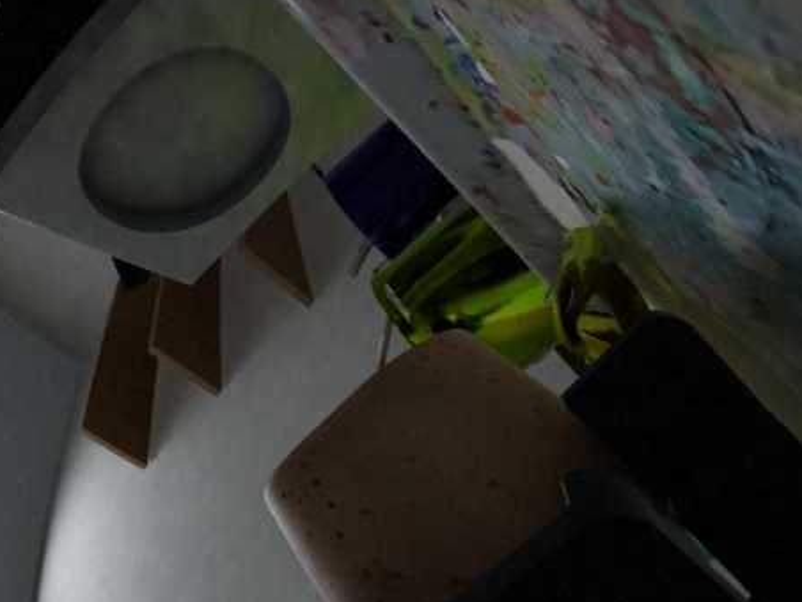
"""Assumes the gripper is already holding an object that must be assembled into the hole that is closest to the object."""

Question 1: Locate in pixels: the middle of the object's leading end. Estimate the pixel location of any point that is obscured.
(368, 414)

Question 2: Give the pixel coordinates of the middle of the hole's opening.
(190, 148)

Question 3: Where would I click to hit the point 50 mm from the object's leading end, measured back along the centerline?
(486, 541)

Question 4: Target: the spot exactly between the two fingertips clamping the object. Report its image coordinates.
(478, 531)

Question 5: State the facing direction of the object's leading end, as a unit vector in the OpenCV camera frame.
[-0.68, -0.67, 0.31]

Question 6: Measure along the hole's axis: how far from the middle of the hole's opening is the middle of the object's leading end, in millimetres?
118.5 mm

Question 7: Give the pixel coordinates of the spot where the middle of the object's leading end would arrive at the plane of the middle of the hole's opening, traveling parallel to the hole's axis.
(204, 162)

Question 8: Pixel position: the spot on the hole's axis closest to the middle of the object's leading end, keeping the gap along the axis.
(356, 409)

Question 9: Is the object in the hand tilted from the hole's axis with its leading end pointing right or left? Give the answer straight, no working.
Left

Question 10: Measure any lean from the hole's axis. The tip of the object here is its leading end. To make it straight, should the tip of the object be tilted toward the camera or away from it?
The tip should be tilted 6° away from the camera.

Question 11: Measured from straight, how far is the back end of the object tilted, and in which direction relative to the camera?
6°, away from the camera

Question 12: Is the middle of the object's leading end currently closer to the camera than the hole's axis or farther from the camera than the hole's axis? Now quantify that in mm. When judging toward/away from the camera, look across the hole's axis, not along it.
Farther, 10.7 mm

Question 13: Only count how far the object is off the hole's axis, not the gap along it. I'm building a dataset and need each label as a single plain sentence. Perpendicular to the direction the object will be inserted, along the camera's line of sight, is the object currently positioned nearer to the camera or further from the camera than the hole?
It is positioned further from the camera.

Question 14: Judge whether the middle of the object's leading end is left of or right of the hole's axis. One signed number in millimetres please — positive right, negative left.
2.0
